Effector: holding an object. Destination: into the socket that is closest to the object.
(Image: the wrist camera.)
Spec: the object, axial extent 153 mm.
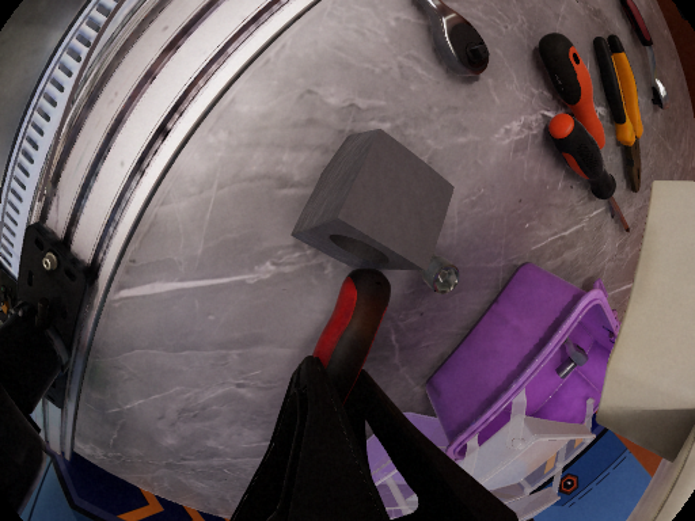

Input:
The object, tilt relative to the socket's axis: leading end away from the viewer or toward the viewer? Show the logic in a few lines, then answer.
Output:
If it were straight, the object would be seen about 79° from end-on
It's seen about 76° from end-on
Its rear end leans 79 - 76 = 3° toward the viewer, so its leading end points away from the viewer
Answer: away
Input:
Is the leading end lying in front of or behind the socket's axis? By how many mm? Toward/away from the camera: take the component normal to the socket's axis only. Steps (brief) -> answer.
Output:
Leading end at (374, 271), socket at (359, 249)
Gap along the axis ≈ 4.0 mm
Pushed straight in, it lands at (378, 262)
Its miss has a component of 4.3 px away from the viewer
Scale that way ≈ 0.59 px/mm
Offset = 4.3 / 0.59 = 7.3 mm
Answer: 7.3 mm behind
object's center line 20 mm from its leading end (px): (355, 317)
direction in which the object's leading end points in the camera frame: [0.38, -0.89, 0.25]
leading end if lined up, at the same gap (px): (355, 259)
